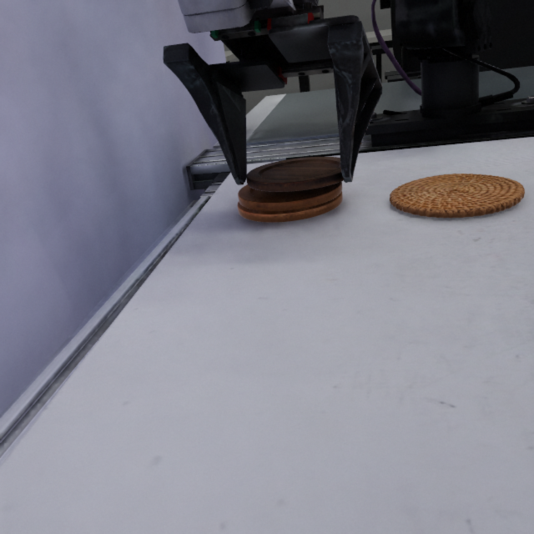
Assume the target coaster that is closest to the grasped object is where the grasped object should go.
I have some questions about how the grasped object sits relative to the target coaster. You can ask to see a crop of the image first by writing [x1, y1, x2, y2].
[170, 50, 420, 300]
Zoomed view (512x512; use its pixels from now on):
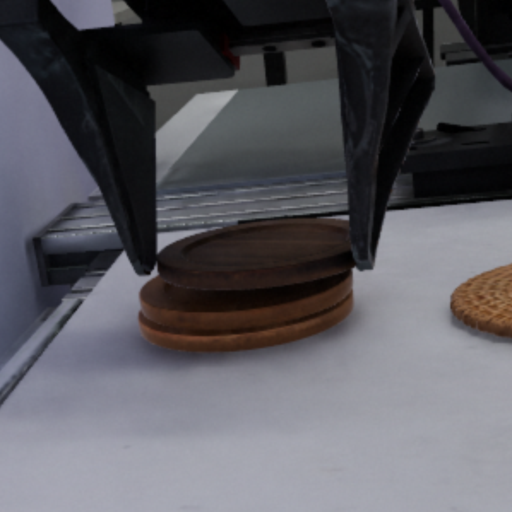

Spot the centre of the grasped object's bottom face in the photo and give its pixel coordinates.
(266, 260)

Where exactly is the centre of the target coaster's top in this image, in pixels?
(244, 278)

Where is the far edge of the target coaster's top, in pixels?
(242, 251)

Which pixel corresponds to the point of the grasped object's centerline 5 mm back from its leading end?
(265, 248)

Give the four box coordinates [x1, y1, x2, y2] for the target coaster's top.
[137, 249, 351, 312]

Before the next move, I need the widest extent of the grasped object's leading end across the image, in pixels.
219 px

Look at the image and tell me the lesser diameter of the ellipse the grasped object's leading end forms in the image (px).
52 px

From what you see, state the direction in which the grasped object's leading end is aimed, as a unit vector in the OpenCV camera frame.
[0.12, 0.92, 0.37]

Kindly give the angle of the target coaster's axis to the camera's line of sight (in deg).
75 degrees

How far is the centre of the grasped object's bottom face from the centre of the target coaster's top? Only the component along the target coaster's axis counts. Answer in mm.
8 mm

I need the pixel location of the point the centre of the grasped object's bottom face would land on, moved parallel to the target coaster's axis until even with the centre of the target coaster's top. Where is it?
(268, 278)

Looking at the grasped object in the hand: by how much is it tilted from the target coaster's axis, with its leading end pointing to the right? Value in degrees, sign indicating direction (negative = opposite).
0

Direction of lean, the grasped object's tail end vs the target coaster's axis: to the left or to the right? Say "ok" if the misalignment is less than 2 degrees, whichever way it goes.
ok

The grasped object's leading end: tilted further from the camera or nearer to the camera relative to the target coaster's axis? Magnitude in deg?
Nearer, 1 degree

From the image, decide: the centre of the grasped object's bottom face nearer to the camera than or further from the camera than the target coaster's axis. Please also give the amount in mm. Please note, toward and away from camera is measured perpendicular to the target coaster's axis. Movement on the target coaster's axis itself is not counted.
Can't tell exactly from this view: somewhere between 7 mm nearer and 4 mm further. A closer look or another angle would help.
